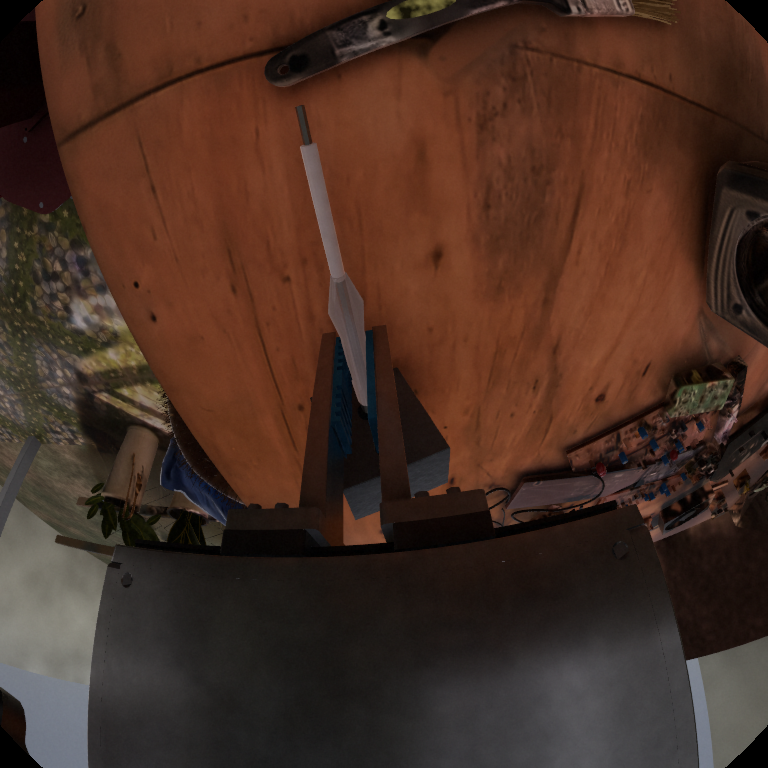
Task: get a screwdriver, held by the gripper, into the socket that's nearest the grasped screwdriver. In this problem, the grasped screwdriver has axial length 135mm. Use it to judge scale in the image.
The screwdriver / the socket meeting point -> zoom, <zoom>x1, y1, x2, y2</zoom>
<zoom>320, 340, 430, 450</zoom>
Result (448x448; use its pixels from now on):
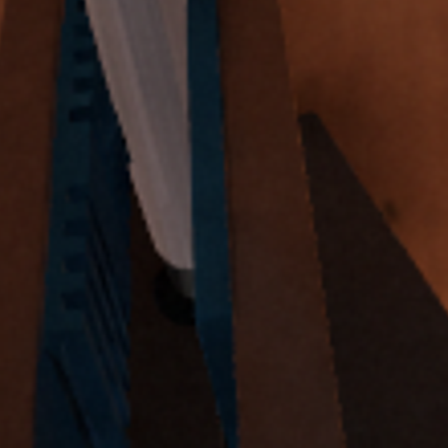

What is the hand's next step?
Swing the screwdriver's tail end 5.5° further from the camera, pivoting on its leading end. Then guide it straight in.

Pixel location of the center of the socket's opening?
(203, 286)

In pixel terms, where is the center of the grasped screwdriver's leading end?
(205, 272)

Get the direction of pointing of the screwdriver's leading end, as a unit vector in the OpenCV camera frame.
[0.12, 0.64, 0.76]

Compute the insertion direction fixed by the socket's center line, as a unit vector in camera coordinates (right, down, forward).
[0.11, 0.71, 0.70]

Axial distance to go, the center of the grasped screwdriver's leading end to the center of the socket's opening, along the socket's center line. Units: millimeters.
2.8 mm

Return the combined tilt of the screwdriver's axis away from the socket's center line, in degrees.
5.8
